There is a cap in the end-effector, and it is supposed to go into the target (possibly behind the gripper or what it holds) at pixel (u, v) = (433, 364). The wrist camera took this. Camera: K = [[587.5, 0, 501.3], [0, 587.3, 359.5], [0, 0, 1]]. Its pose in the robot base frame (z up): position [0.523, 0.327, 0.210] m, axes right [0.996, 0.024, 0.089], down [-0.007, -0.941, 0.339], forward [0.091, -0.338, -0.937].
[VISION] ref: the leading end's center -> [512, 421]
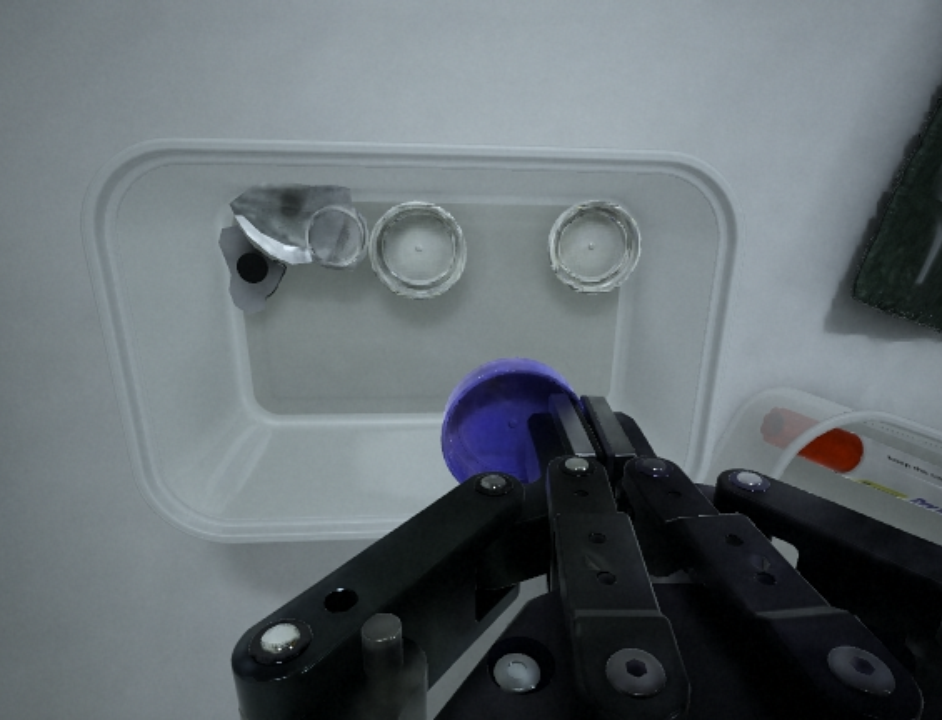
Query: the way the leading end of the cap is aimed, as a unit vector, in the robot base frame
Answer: [0.02, -0.01, -1.00]
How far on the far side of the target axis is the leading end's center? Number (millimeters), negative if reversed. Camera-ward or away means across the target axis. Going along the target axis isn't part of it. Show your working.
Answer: Leading end at [512, 421], target at [433, 364]
Gap along the axis ≈ 5.4 mm
Pushed straight in, it lands at [510, 413]
Its miss has a component of 58.0 px further from the camera
Scale that way ≈ 3.21 px/mm
Offset = 58.0 / 3.21 = 18.1 mm
Answer: +18.1
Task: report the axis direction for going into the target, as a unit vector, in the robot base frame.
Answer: [0.00, 0.00, -1.00]
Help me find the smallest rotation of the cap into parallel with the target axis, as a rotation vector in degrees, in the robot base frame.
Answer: [1, 1, 0]
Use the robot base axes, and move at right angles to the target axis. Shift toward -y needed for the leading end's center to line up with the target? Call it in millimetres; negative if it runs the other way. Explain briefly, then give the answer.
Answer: Move to the right ≈ -20.5 mm, along [0.99, 0.11, 0.00]
Move further from the camera ≈ -18.1 mm, along [0.11, -0.99, 0.00]
y: -20.5 × 0.11 + -18.1 × -0.99 = 15.7 mm
Answer: -15.7
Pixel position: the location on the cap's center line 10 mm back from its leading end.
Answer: [515, 437]
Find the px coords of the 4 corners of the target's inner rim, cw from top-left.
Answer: [75, 148], [749, 164], [692, 520], [156, 538]
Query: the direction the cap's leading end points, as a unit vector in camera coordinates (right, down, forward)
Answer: [-0.07, -0.33, 0.94]
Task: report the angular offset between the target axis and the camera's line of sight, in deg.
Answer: 20
